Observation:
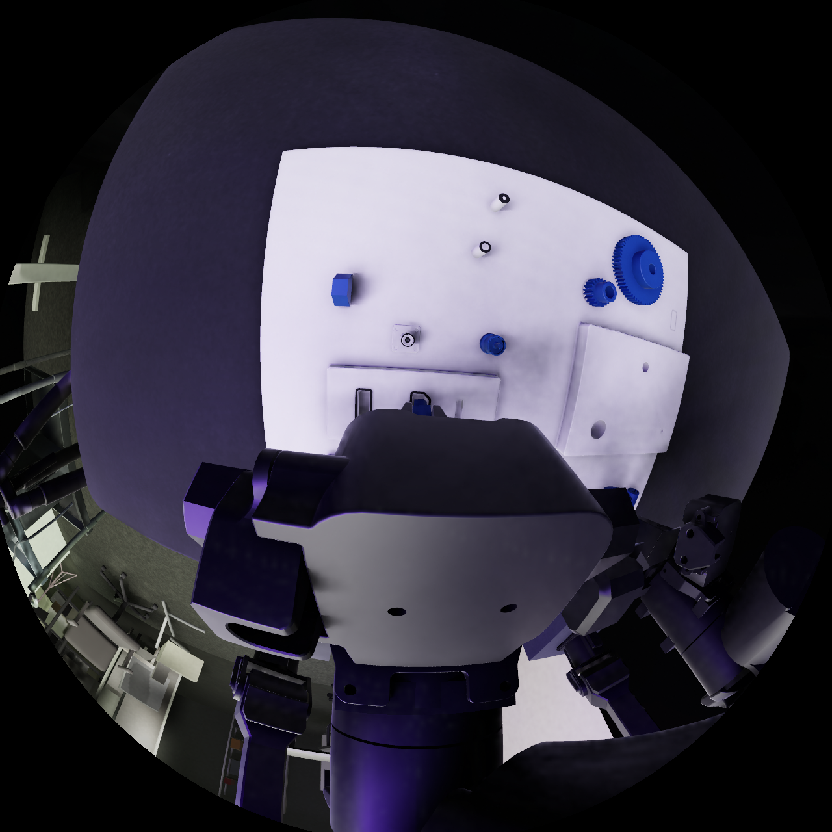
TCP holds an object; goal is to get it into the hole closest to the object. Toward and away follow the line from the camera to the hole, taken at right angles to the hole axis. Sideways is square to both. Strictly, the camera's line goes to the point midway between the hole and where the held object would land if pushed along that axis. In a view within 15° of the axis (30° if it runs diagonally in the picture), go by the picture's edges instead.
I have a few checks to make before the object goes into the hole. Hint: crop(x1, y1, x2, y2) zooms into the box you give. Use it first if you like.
crop(360, 340, 460, 440)
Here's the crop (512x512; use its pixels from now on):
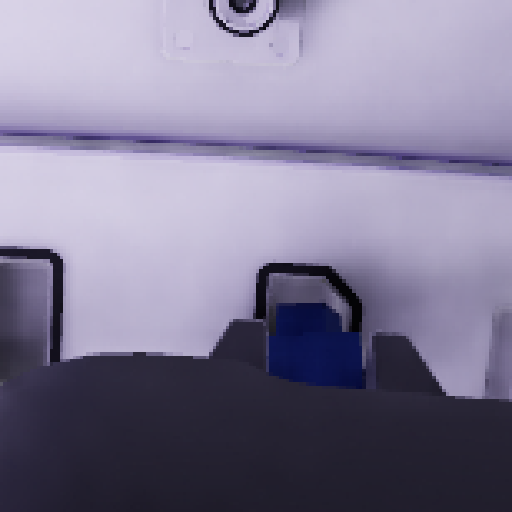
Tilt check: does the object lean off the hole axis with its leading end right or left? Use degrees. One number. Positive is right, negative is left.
11
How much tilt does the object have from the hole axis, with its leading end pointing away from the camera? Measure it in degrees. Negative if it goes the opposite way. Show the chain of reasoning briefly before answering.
Leading end at (310, 357)
10 mm back along its center line: (312, 404)
If it were straight, that would be at (320, 381)
The difference has a component of 19.6 px farther from the camera
At about 7.79 px/mm, that's 19.6 / 7.79 = 2.5 mm
Its rear end leans asin(2.5 / 10) = 14° that way, so its leading end points closer to the camera
Answer: -14
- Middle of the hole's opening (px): (305, 349)
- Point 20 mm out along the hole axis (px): (325, 398)
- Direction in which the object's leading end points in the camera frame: [0.00, -0.59, 0.81]
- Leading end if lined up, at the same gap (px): (309, 359)
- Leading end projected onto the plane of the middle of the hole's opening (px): (306, 346)
